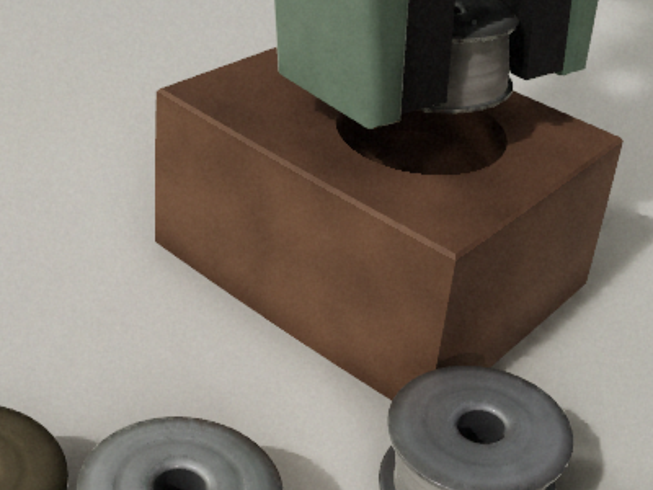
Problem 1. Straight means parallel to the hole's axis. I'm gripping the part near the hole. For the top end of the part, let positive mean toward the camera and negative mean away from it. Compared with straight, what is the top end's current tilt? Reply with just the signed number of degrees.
-3.1

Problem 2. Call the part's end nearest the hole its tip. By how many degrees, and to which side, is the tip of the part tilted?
3.7° to the right

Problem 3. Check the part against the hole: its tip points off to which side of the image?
Right

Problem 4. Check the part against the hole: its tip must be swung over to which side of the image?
Left

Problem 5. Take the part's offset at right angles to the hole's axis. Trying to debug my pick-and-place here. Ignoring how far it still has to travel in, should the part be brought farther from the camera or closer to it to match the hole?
Closer

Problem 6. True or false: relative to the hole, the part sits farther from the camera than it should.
True

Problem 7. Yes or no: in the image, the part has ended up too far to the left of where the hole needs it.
No

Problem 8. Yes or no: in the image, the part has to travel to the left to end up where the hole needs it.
Yes
